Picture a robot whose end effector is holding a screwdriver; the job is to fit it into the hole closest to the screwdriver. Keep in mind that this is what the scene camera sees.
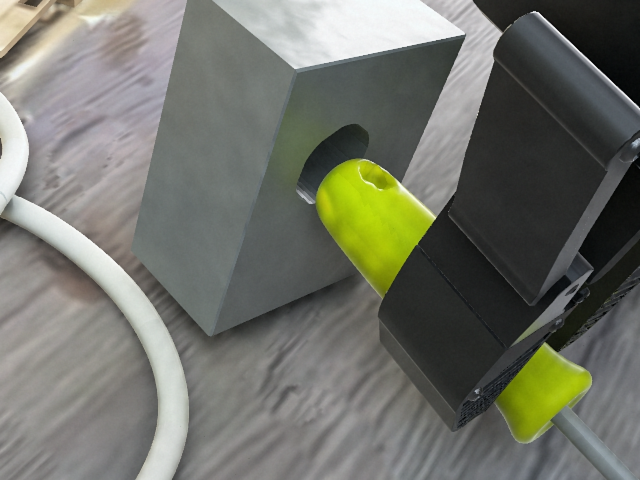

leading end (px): [334, 176]
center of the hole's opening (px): [333, 164]
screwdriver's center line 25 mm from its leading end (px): [391, 237]
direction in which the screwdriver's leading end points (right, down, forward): [-0.62, -0.69, 0.38]

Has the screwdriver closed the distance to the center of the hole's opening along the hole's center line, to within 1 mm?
yes
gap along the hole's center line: 0.6 mm
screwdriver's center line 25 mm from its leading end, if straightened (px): [395, 230]
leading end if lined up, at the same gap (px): [334, 165]
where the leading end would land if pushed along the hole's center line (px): [332, 174]

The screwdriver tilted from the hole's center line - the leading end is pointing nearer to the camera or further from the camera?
nearer

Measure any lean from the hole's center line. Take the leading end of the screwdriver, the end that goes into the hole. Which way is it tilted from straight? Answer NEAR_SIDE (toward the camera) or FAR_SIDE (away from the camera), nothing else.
NEAR_SIDE

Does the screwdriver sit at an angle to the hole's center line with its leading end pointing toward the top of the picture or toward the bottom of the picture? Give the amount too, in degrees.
up, 4.7 degrees

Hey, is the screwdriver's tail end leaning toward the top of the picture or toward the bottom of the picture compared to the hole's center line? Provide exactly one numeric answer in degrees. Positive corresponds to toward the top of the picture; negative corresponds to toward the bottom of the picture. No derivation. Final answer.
-4.7

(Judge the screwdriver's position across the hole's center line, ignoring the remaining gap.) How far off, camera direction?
3.8 mm too far from the camera.
